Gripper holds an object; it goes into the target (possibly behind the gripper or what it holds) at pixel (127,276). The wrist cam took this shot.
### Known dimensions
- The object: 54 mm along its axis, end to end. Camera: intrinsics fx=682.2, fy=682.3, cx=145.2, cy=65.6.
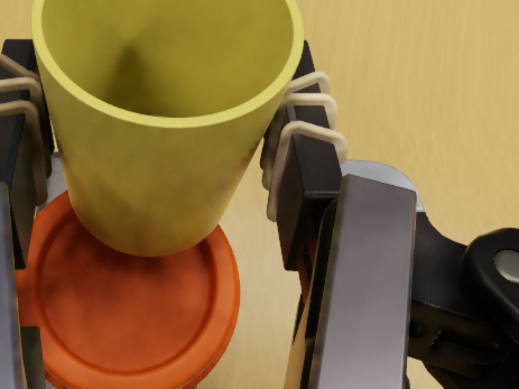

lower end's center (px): (148, 182)
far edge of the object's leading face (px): (157, 117)
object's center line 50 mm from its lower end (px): (166, 30)
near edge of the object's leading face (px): (138, 257)
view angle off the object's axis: 30.7°
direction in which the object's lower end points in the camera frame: [-0.06, 0.64, 0.76]
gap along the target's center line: 8 mm
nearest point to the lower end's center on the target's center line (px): (128, 265)
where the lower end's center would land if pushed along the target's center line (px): (146, 195)
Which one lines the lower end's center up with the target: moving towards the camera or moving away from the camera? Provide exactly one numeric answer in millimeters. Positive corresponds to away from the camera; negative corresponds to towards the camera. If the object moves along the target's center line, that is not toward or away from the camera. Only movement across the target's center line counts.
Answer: -19
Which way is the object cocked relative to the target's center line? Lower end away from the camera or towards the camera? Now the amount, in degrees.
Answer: towards, 7.2°
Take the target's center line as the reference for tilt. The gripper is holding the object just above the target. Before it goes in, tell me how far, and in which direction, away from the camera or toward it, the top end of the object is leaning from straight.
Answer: 7.2 degrees, away from the camera
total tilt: 7.3°
